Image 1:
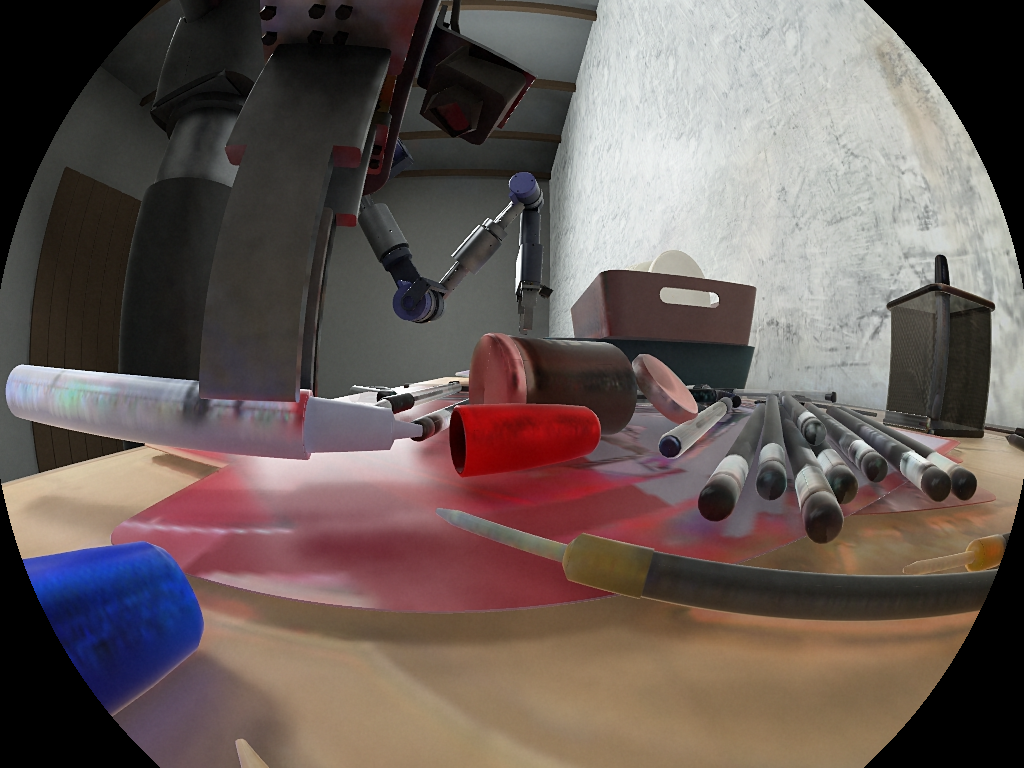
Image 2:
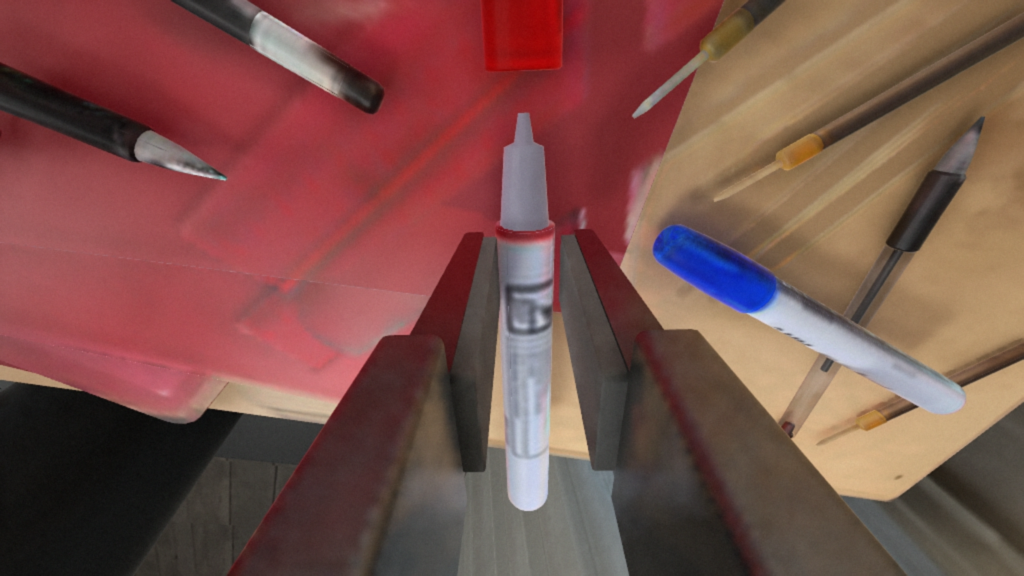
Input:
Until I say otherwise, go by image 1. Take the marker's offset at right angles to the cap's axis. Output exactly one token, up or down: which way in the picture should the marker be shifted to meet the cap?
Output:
down
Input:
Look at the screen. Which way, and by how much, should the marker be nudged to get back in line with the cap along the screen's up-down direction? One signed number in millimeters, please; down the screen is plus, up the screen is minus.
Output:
+2.8 mm
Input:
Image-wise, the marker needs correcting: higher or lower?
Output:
Lower
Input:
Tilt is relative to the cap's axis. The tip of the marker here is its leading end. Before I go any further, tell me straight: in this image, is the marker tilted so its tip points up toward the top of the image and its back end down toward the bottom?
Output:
No
